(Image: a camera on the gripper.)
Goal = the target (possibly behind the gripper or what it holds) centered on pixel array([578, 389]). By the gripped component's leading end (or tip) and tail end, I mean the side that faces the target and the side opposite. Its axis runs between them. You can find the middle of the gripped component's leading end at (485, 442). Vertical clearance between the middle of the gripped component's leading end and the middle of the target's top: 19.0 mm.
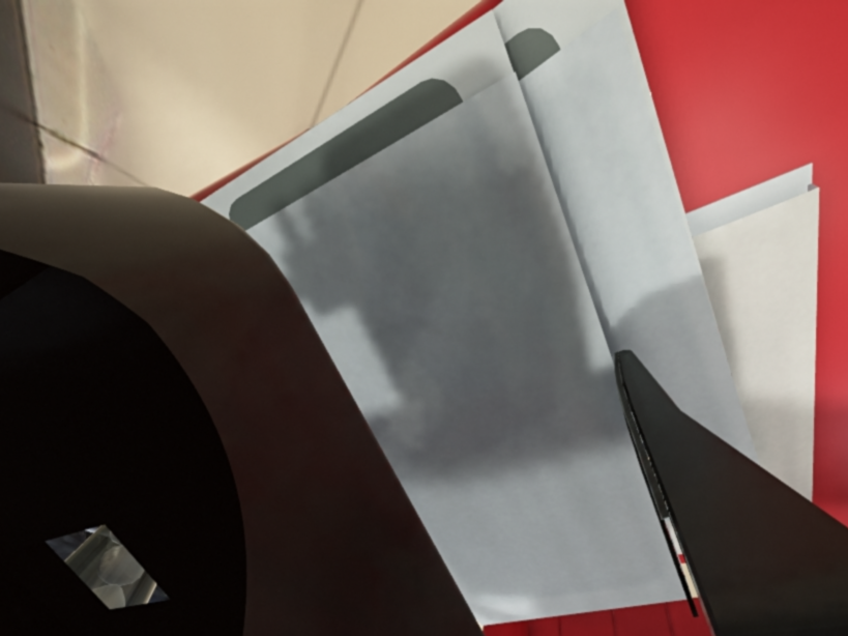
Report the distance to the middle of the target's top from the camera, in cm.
14.0 cm
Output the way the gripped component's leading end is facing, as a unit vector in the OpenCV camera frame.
[0.14, -0.53, 0.84]
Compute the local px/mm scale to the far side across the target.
2.4
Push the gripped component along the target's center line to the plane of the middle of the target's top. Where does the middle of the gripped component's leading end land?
(489, 400)
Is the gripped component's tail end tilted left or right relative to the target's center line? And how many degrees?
2 deg left
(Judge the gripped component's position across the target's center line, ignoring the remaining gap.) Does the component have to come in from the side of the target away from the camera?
Yes
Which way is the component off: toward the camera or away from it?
Away from the camera, 3 mm.
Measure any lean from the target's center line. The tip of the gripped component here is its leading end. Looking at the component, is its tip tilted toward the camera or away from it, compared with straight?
away
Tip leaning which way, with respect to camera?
Away from the camera.
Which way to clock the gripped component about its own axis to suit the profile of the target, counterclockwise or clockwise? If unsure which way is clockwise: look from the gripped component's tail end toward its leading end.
counterclockwise
